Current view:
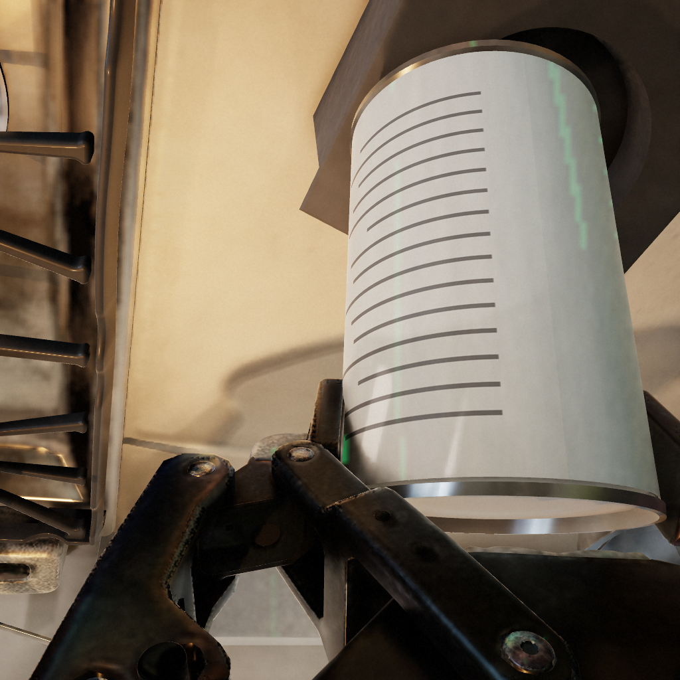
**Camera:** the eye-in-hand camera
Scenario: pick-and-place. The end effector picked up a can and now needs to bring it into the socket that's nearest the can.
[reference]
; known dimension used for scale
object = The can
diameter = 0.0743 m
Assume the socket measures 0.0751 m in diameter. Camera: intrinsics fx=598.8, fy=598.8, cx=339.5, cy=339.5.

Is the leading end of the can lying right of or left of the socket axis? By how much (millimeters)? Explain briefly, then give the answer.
Leading end at (469, 141), socket at (533, 149)
Gap along the axis ≈ 24.1 mm
Pushed straight in, it lands at (467, 123)
Its miss has a component of 69.3 px left
Scale that way ≈ 2.97 px/mm
Offset = 69.3 / 2.97 = 23.3 mm
=> 23.3 mm left
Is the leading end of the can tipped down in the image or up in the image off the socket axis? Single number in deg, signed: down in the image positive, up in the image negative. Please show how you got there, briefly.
Leading end at (469, 141)
50 mm back along its center line: (477, 284)
If it were straight, that would be at (477, 194)
The difference has a component of 103.5 px down in the image
At about 3.63 px/mm, that's 103.5 / 3.63 = 28.5 mm
Its back end leans asin(28.5 / 50) = 35° that way, so its leading end points up in the image
=> -35
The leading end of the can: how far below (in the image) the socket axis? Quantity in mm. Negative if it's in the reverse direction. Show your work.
Leading end at (469, 141), socket at (533, 149)
Gap along the axis ≈ 24.1 mm
Pushed straight in, it lands at (467, 123)
Its miss has a component of 24.1 px up in the image
Scale that way ≈ 3.01 px/mm
Offset = 24.1 / 3.01 = 8.0 mm
=> -8.0
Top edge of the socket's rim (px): (554, 27)
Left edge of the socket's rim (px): (423, 145)
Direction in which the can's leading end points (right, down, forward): [0.04, -0.92, 0.39]
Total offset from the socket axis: 24.7 mm
